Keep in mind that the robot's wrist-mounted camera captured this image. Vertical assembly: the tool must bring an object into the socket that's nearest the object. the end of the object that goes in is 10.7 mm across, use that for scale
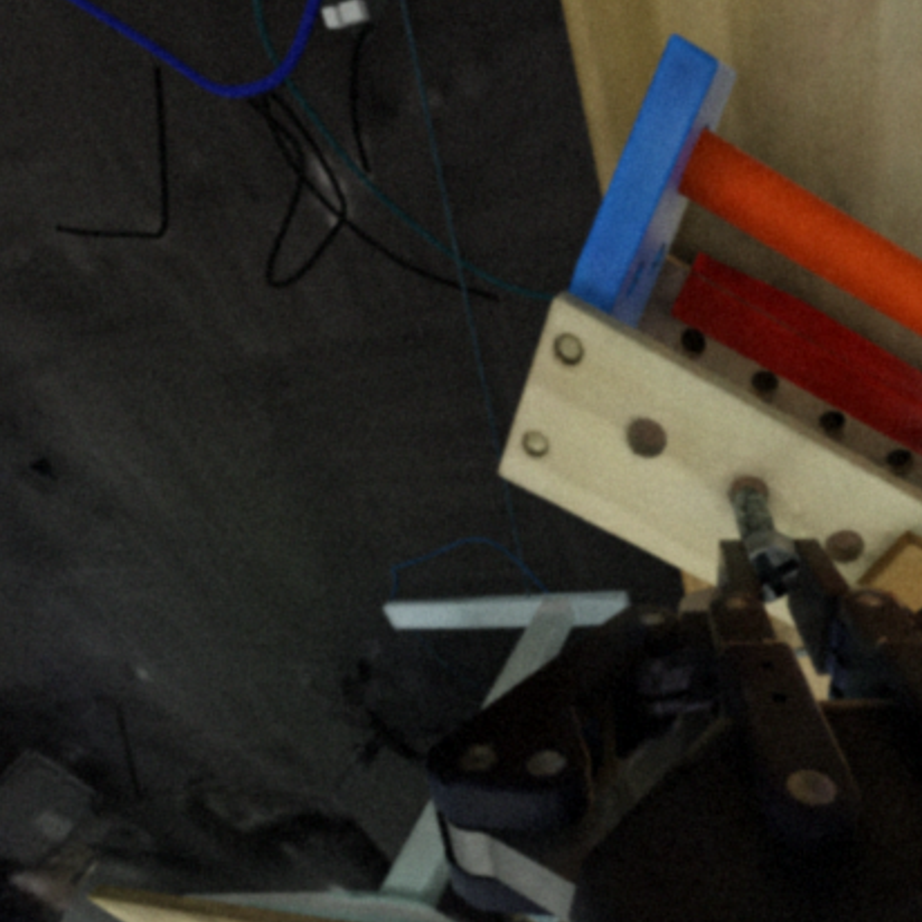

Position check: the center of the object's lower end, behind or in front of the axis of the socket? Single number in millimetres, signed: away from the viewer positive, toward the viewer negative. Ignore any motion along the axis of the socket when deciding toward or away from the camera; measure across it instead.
-2.2

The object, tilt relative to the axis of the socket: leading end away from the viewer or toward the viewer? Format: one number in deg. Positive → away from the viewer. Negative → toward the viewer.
5

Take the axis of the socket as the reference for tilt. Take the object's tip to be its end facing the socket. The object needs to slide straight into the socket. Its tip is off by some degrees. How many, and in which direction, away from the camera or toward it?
5 degrees, away from the camera.

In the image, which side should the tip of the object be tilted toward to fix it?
Right

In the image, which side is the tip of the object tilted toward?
Left

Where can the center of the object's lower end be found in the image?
(746, 494)

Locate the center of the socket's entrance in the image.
(748, 494)

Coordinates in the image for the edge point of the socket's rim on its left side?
(728, 491)

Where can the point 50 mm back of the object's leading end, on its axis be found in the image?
(770, 573)

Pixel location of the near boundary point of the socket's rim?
(751, 476)

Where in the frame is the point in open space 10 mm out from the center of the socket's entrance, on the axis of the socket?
(746, 508)

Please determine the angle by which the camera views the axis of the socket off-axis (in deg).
29°

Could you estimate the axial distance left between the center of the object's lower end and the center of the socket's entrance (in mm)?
4.7 mm

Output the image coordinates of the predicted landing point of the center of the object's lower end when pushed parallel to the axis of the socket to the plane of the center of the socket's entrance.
(747, 488)
